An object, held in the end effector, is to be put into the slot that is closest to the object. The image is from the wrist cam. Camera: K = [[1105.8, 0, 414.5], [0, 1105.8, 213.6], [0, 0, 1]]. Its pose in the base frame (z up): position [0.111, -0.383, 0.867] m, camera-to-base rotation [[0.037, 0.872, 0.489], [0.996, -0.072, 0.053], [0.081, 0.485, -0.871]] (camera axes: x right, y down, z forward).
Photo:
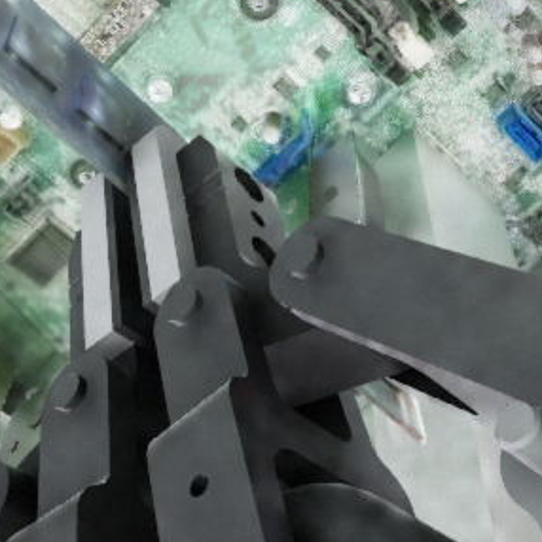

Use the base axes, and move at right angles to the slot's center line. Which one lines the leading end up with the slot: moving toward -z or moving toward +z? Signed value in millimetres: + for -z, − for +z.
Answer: 15.2
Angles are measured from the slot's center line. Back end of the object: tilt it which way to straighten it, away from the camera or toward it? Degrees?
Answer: Away from the camera, 8°
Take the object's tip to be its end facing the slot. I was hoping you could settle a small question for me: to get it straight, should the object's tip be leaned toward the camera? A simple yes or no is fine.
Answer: Yes
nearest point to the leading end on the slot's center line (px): (364, 377)
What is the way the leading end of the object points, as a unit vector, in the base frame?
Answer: [0.81, 0.58, -0.10]
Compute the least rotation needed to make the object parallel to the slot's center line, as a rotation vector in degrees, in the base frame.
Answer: [4, -4, 5]
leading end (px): (411, 389)
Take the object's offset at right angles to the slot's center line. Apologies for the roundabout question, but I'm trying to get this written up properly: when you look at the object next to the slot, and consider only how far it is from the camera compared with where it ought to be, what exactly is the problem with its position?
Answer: It's too close to the camera
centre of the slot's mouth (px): (393, 399)
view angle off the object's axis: 53°
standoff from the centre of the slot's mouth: 8.7 mm
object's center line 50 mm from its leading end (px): (238, 235)
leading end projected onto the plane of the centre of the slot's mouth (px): (441, 412)
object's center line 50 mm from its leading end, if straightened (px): (219, 236)
